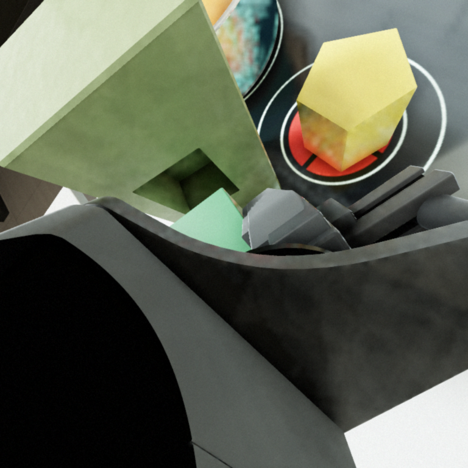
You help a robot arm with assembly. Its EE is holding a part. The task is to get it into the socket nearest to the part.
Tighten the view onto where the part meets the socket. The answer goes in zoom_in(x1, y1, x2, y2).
zoom_in(110, 90, 320, 300)
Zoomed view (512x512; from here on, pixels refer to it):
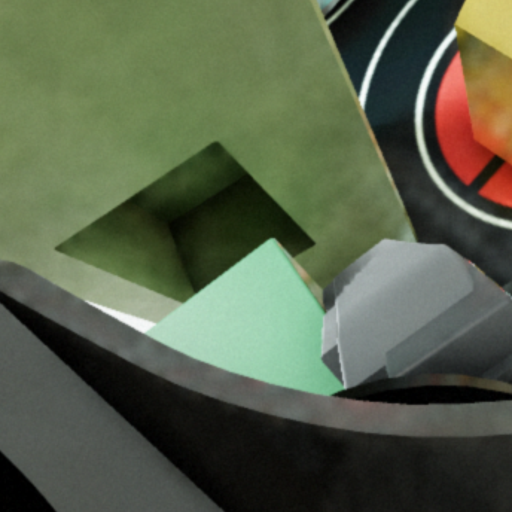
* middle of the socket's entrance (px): [206, 246]
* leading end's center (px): [239, 317]
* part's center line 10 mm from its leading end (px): [273, 368]
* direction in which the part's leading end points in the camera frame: [-0.55, -0.81, 0.18]
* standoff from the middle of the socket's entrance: 13.9 mm
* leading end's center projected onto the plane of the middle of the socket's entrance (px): [210, 245]
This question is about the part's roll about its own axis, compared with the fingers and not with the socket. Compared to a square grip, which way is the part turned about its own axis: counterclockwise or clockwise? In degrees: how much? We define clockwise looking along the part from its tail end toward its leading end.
clockwise, 8 degrees
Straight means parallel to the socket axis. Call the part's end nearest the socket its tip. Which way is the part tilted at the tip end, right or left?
Left
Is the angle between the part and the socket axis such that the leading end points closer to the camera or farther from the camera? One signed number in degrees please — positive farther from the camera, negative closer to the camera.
-4
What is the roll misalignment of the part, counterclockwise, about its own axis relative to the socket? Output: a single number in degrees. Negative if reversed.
-5
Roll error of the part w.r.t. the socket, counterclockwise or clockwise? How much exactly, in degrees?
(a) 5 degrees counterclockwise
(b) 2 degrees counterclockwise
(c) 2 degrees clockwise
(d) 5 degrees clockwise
d
